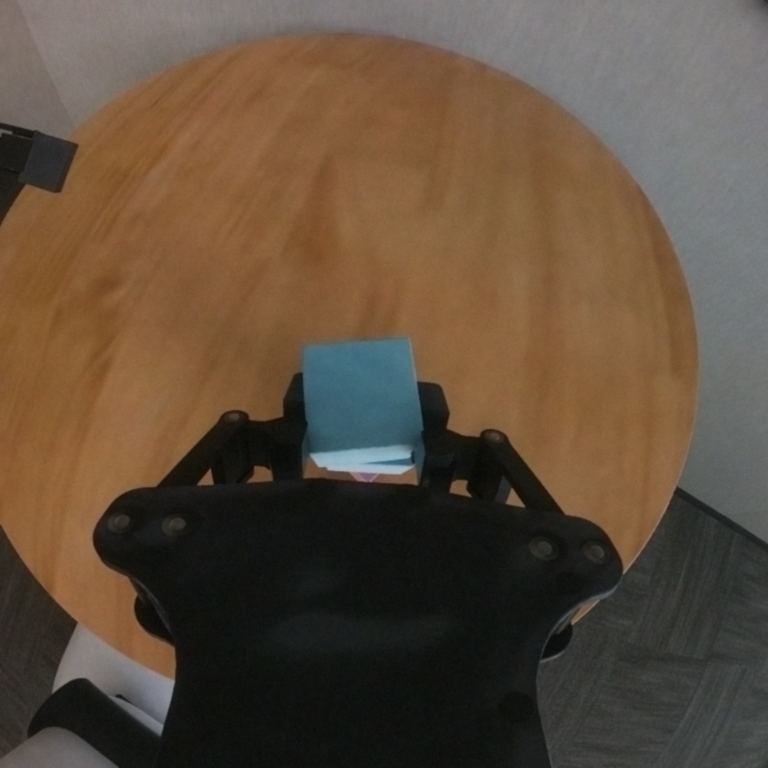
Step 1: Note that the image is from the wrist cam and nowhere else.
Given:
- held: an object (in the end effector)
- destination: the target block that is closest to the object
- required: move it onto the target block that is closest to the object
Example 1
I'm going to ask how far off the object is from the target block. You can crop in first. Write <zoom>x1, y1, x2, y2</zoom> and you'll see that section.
<zoom>290, 320, 490, 520</zoom>
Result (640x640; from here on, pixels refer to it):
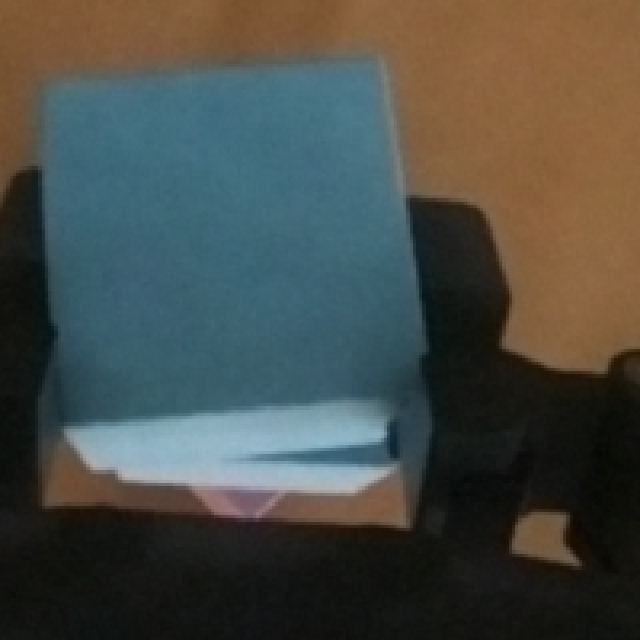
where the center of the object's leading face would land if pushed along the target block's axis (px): [220, 319]
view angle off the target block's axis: 13 deg
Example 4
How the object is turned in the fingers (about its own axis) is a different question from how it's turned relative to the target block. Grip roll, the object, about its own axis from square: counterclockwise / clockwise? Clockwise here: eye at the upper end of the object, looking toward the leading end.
counterclockwise
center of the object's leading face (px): [221, 316]
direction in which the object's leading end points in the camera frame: [-0.08, 0.31, 0.95]
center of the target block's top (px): [261, 321]
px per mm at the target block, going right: 9.4
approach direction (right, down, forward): [-0.11, 0.31, 0.95]
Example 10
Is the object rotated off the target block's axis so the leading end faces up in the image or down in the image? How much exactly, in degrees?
0 deg
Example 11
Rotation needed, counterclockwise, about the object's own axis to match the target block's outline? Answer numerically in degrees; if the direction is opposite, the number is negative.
-9
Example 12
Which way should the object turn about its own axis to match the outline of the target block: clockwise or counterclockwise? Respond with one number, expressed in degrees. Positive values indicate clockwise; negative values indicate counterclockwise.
9
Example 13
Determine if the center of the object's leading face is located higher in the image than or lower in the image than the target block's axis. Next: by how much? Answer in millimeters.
0.1 mm higher
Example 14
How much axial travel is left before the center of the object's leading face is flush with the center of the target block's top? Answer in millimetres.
Hard to tell from nearly end-on: probably 0 to 13 mm. A look from the side would help.
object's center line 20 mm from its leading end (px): [225, 264]
